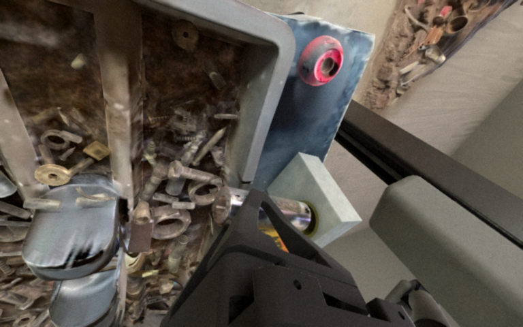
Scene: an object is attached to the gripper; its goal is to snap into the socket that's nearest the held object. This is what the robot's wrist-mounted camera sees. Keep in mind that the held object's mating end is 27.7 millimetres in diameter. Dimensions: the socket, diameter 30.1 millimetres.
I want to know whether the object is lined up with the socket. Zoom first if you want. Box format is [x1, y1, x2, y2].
[190, 127, 390, 327]
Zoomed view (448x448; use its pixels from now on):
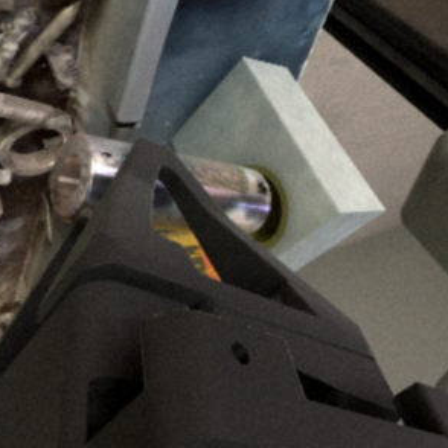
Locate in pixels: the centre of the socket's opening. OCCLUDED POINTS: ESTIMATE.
(253, 207)
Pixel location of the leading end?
(246, 201)
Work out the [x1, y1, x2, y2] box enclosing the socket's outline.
[228, 172, 281, 243]
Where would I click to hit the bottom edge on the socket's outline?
(256, 244)
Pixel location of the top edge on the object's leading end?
(245, 168)
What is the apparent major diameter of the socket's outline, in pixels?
71 px
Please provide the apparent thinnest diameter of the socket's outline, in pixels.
53 px
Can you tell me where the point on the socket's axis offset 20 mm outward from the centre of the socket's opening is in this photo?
(220, 208)
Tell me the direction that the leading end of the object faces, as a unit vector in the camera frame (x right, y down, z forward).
[0.78, 0.24, 0.58]
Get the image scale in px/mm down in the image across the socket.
2.4
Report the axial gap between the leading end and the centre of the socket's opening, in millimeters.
9.9 mm
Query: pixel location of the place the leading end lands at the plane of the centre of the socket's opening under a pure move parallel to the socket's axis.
(261, 201)
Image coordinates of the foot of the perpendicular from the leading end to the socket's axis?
(237, 208)
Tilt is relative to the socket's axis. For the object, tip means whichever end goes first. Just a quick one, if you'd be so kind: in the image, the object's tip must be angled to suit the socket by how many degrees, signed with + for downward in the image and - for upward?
-6°
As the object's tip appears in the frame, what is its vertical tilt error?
Tip tilted down
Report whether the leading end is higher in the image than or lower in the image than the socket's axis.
Higher
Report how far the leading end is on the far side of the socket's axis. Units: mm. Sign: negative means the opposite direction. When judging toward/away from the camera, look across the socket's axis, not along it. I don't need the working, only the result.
-5.0
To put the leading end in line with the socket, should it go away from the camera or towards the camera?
Away
